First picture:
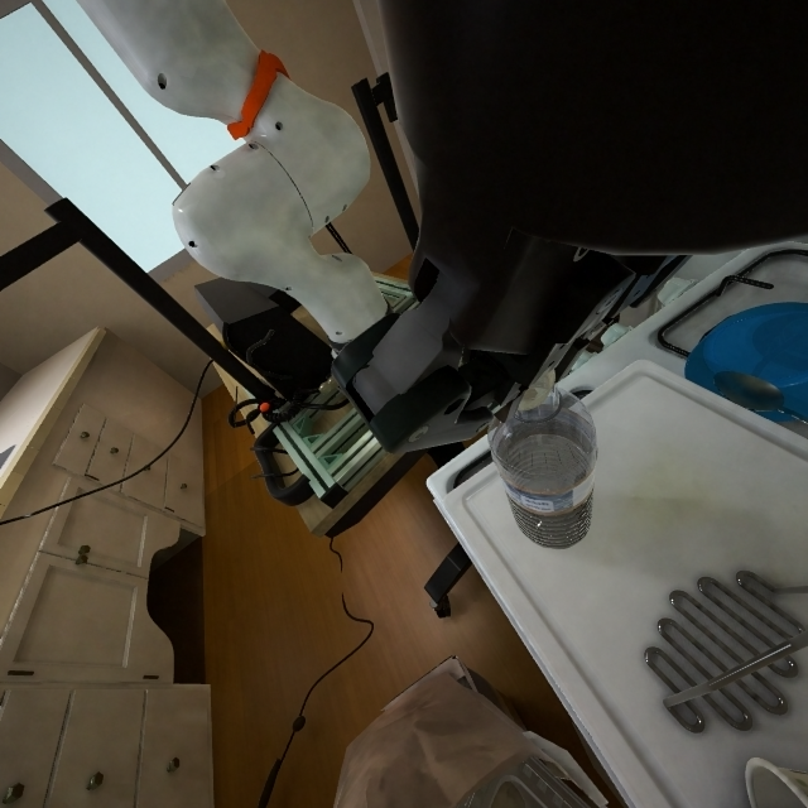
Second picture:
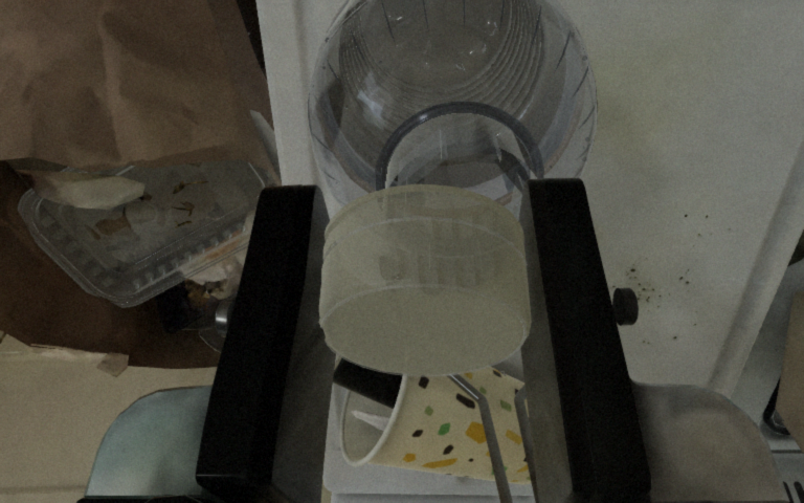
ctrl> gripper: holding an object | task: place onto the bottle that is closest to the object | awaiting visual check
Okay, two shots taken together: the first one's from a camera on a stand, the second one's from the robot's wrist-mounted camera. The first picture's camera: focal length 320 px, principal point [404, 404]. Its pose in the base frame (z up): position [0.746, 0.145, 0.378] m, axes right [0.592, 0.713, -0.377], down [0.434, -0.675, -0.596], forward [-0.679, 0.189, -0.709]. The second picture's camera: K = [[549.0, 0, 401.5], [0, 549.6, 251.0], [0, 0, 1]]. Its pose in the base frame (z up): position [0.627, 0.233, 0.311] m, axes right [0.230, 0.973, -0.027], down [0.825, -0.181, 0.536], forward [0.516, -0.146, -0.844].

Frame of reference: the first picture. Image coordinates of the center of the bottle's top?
[532, 389]
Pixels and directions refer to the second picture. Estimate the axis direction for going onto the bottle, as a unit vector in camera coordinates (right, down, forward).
[0.03, -0.54, 0.84]
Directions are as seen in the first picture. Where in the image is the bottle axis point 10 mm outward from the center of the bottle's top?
[530, 376]
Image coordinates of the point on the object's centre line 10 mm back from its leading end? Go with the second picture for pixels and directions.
[423, 315]
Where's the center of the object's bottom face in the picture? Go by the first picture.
[521, 384]
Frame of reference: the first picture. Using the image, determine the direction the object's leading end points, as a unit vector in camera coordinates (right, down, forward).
[0.19, 0.32, 0.93]
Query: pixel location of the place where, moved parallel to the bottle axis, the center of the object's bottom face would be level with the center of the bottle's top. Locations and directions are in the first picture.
[523, 395]
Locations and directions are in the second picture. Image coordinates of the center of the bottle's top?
[462, 216]
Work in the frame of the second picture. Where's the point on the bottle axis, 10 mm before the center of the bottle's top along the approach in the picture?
[467, 251]
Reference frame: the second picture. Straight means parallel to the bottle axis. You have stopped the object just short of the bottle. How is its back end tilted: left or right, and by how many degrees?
Left, 3°
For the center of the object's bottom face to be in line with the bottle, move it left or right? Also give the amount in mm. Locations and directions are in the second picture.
Right, 6.0 mm
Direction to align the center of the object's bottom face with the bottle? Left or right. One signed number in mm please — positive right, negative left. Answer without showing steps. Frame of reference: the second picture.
6.0
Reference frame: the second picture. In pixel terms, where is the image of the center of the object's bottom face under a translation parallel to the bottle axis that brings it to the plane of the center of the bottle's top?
[423, 217]
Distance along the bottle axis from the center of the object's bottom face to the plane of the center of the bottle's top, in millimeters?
9.5 mm
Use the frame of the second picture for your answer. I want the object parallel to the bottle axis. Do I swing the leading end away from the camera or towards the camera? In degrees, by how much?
Away, 23°
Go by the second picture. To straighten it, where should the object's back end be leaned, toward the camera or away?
It should be leaned toward the camera.
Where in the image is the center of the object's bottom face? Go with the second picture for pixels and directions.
[423, 250]
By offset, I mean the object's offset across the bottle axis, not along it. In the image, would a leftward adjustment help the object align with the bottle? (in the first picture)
No
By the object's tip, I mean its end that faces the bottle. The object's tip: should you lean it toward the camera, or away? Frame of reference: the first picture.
toward
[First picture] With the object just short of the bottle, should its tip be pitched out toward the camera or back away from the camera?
Out toward the camera
